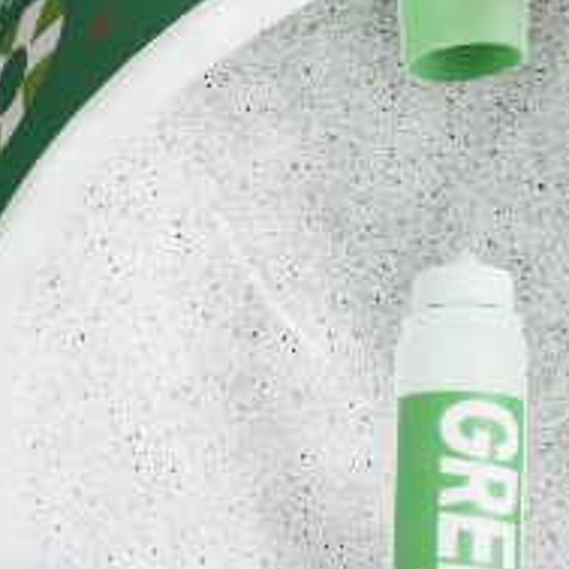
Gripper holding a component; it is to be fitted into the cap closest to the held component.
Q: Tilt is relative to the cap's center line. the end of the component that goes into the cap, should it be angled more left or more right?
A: left
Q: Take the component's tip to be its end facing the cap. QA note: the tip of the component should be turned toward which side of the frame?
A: Left
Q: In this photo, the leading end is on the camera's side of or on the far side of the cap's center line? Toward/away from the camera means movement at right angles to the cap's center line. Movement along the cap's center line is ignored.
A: Far side
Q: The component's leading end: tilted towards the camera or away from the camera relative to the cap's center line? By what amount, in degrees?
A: Away, 7°
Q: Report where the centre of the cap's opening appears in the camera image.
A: (465, 62)
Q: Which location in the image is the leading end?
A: (463, 251)
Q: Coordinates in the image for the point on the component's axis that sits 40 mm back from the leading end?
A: (454, 541)
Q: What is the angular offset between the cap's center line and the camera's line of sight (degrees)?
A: 72°
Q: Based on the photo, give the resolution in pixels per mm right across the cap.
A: 7.9
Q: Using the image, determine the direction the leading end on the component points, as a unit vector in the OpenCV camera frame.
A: [0.04, -1.00, 0.05]
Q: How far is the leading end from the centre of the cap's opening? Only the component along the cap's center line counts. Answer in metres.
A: 0.0227 m
